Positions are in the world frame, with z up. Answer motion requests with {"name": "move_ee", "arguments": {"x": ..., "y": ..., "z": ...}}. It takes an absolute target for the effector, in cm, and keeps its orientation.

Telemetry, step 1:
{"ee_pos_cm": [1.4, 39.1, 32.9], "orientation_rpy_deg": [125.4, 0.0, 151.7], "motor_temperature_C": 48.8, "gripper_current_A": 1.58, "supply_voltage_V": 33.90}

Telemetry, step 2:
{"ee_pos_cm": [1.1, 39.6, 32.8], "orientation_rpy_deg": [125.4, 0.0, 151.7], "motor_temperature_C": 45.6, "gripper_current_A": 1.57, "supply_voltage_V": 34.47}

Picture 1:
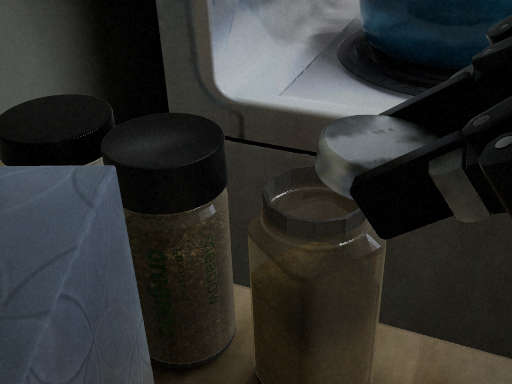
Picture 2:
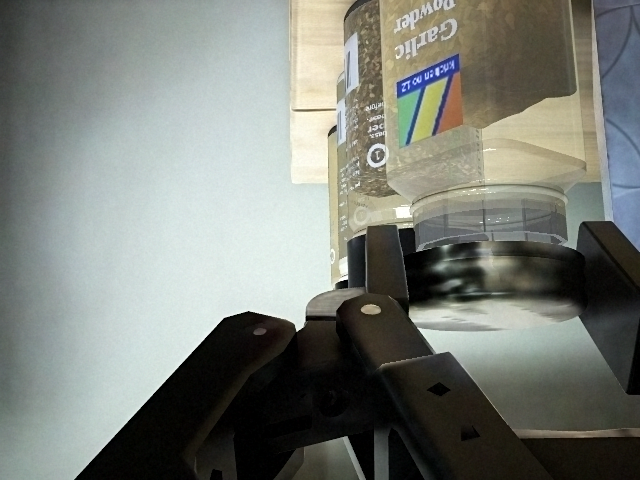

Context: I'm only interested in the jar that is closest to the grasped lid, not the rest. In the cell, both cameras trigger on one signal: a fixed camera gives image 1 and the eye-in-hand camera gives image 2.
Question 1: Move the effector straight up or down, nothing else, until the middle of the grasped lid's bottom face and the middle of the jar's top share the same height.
{"name": "move_ee", "arguments": {"x": 1.1, "y": 39.6, "z": 32.0}}
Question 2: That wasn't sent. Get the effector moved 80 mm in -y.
{"name": "move_ee", "arguments": {"x": 1.1, "y": 31.6, "z": 32.8}}
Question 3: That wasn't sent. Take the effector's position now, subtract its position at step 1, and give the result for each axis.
[-0.3, 0.5, -0.1]
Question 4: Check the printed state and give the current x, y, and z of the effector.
[1.1, 39.6, 32.8]
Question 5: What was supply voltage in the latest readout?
34.47 V
